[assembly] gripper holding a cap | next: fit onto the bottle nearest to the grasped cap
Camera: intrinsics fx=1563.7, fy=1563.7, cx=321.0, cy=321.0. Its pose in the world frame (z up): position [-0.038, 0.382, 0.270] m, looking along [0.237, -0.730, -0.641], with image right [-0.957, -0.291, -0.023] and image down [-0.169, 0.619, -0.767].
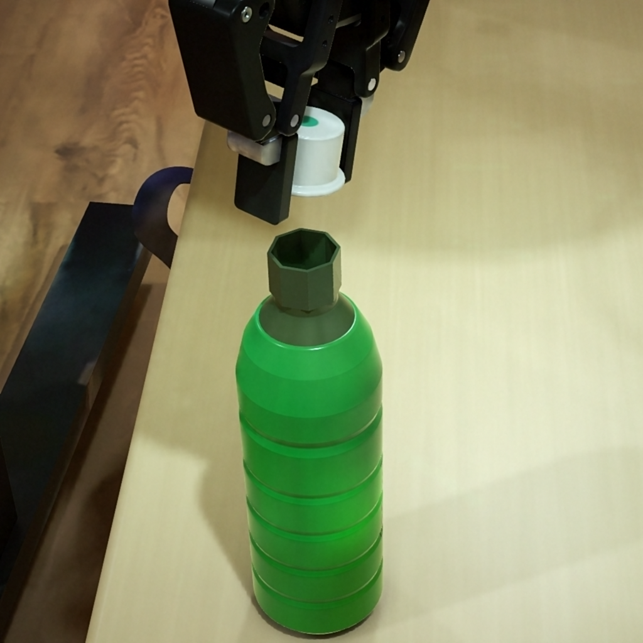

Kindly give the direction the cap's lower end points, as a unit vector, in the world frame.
[0.11, 0.19, -0.98]
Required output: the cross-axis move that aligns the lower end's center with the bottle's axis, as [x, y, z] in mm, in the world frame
[-1.8, 1.6, 0.0]
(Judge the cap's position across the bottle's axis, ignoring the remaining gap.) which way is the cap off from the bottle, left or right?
left
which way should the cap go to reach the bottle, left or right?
right
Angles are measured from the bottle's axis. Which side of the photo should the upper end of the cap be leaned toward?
The left.
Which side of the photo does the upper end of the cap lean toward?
The right.
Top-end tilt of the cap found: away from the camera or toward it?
The top end is tilted 8° away from the camera.
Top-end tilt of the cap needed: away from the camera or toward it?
The top end needs tilting 8° toward the camera.
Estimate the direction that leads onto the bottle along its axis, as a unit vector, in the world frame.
[0.00, 0.00, -1.00]
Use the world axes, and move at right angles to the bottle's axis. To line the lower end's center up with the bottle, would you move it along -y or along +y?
+y
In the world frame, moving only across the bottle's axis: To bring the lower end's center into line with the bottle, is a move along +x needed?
No
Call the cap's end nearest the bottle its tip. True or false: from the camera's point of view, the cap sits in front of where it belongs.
False
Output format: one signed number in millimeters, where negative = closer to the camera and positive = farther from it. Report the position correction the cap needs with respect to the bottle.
-2.1
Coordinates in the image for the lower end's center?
[297, 176]
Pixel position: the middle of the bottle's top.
[303, 249]
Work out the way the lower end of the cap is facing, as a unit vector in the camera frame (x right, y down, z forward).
[-0.13, 0.85, 0.51]
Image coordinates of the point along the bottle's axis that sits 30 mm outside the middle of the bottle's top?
[301, 187]
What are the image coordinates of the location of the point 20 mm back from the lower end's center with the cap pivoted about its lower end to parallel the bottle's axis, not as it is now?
[296, 132]
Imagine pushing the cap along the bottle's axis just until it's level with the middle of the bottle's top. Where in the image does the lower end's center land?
[300, 246]
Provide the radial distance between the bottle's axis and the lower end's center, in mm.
2.4 mm
